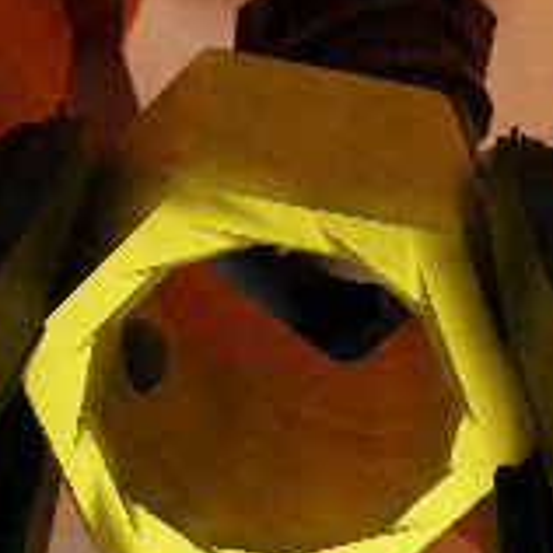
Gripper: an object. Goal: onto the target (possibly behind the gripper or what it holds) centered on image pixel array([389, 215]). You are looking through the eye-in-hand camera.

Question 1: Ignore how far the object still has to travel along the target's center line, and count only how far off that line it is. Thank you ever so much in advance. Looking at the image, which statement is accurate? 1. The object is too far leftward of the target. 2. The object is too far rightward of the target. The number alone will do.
1

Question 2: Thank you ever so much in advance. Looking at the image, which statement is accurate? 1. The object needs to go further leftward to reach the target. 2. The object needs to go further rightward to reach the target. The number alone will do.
2

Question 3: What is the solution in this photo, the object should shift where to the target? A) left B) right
B

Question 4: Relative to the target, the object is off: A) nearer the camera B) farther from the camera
A

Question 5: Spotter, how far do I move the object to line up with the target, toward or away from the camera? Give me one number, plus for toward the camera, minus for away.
-3.8 mm

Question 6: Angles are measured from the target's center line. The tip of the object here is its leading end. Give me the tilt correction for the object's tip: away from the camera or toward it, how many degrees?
Toward the camera, 13°

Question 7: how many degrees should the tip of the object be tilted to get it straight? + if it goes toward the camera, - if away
+13°

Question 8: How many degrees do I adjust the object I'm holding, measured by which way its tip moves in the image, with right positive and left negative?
-5°

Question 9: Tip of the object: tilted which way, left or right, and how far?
5° to the right

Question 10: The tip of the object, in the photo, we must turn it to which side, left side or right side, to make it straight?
left
